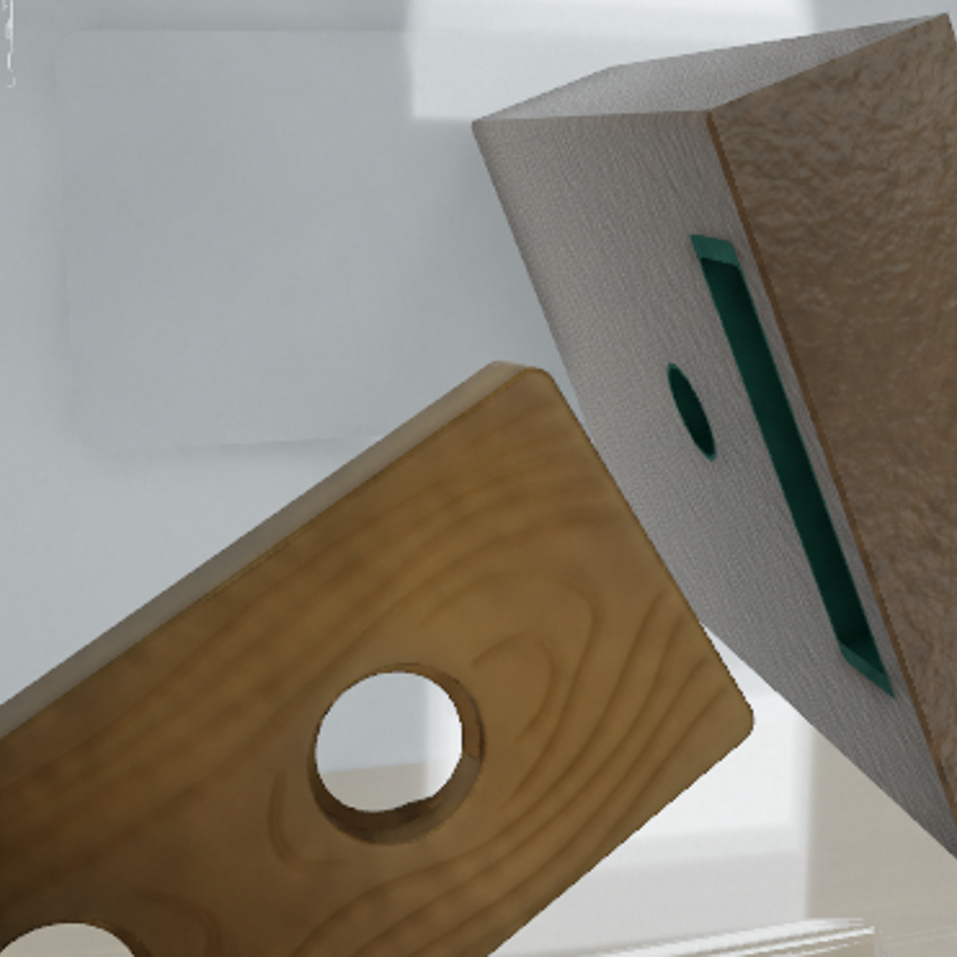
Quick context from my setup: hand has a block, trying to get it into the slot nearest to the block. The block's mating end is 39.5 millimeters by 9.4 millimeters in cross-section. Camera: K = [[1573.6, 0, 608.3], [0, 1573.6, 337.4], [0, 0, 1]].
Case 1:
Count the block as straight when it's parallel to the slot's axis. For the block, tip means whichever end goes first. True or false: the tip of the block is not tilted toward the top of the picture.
False
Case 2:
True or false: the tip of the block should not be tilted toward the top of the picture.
True
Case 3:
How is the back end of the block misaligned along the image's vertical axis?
Tilted down
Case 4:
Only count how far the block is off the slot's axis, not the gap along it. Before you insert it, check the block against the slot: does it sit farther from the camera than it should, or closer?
Closer
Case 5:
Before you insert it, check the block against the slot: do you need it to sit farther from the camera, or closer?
Farther
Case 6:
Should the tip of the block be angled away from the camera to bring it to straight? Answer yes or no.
no
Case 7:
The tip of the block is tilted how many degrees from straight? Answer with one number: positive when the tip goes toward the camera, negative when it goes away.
-5°
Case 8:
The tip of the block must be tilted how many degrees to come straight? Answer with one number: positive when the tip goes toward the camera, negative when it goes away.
+5°
